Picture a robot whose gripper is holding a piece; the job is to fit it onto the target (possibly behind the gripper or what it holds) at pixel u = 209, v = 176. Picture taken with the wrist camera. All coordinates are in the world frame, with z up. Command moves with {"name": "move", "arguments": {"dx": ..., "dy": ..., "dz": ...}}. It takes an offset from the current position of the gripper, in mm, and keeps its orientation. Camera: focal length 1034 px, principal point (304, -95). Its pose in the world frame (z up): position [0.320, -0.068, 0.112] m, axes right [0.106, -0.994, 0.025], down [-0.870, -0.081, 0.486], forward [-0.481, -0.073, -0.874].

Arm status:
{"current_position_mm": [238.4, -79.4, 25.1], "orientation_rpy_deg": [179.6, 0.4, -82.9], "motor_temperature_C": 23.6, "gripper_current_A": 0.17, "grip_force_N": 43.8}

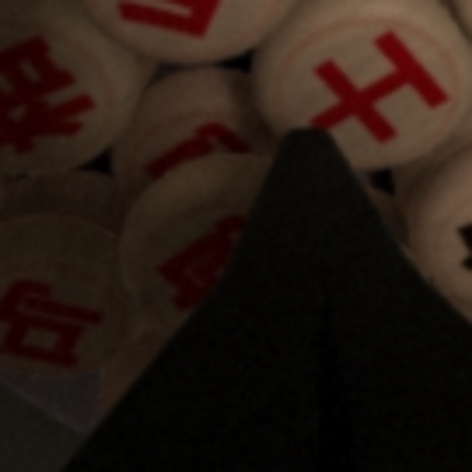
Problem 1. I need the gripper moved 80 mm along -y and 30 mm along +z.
{"name": "move", "arguments": {"dx": 0.0, "dy": -80.0, "dz": 30.0}}

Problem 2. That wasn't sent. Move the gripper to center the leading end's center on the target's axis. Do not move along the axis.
{"name": "move", "arguments": {"dx": 0.1, "dy": 3.6, "dz": 0.0}}
